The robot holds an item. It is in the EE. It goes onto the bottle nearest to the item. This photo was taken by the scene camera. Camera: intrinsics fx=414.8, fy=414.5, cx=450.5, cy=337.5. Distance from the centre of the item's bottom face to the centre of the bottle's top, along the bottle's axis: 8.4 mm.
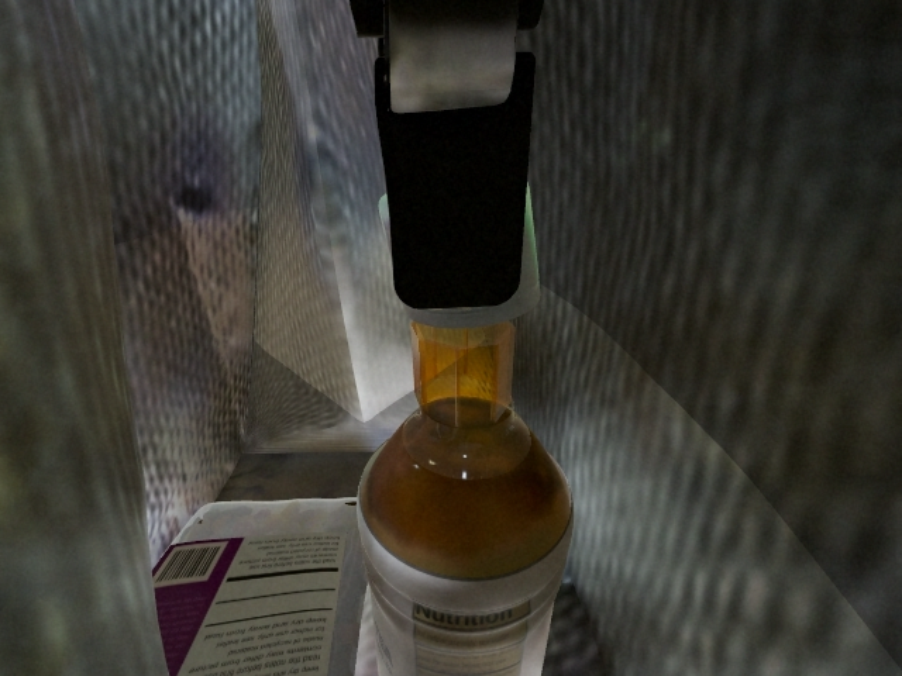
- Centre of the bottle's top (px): (462, 324)
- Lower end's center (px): (470, 299)
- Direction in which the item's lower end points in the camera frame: [0.14, 0.88, 0.46]
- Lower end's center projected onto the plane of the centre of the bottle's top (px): (470, 332)
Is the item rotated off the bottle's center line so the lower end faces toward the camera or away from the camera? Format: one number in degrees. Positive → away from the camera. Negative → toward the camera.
1
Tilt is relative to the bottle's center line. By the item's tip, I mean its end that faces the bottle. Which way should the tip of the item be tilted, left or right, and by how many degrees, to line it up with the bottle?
Left, 7 degrees
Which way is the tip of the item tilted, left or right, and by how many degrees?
Right, 7 degrees
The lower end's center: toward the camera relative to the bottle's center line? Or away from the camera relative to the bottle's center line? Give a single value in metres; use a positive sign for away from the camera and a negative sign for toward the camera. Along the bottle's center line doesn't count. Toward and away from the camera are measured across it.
-0.0041
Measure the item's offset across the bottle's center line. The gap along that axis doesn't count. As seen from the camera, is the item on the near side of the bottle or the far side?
near
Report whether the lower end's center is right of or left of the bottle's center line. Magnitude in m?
Right, 0.0020 m
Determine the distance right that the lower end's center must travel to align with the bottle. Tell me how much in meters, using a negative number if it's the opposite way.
-0.0020
